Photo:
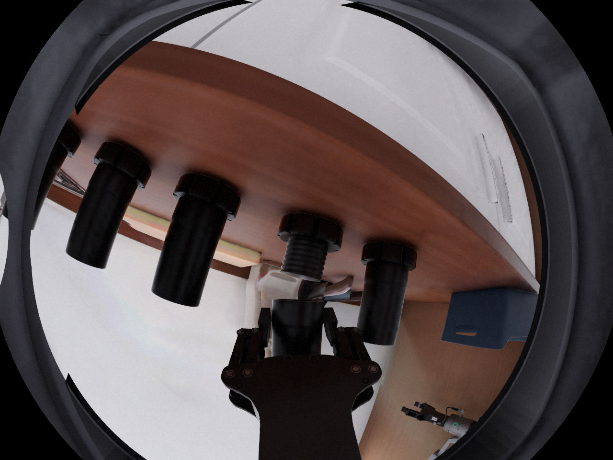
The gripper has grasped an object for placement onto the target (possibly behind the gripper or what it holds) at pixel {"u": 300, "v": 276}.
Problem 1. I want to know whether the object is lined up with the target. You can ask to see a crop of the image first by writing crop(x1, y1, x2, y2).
crop(240, 260, 360, 380)
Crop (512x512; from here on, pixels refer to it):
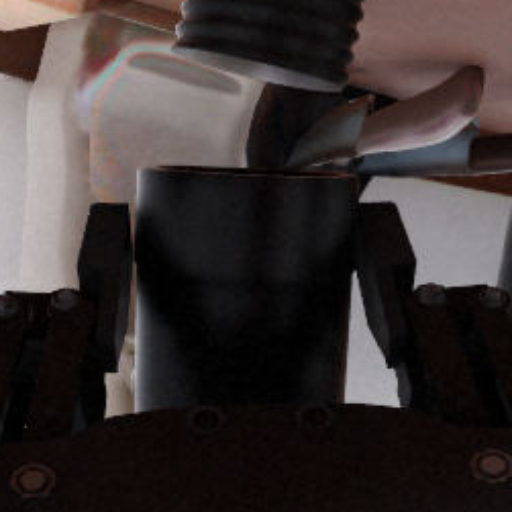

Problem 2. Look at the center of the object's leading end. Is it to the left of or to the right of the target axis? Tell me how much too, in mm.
3.0 mm right

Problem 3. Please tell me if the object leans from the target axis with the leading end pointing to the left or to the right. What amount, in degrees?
10.8 degrees left

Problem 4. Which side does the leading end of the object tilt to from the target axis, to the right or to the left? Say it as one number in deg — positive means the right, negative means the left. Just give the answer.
-10.8

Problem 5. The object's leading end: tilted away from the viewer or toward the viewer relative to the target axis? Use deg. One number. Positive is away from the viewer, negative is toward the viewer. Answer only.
-1.2

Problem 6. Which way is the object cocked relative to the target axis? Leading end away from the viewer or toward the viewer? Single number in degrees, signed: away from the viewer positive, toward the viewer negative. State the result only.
-1.2

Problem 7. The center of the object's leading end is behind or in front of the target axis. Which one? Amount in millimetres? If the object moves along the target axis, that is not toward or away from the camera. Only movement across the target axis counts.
Hard to tell from this view: somewhere between 12.0 mm in front and 6.0 mm behind. A closer look or another angle would help.

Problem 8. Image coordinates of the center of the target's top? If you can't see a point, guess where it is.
(256,71)

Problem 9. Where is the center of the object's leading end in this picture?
(248,171)

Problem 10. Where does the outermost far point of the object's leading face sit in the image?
(248,167)

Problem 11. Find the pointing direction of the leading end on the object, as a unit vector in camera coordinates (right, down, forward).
[0.04, -0.96, 0.28]

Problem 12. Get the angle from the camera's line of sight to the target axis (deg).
84.6

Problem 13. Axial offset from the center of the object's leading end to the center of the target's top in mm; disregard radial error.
19.3 mm

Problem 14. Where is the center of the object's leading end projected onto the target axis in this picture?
(233,167)

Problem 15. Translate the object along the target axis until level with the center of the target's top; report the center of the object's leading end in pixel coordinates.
(271,76)
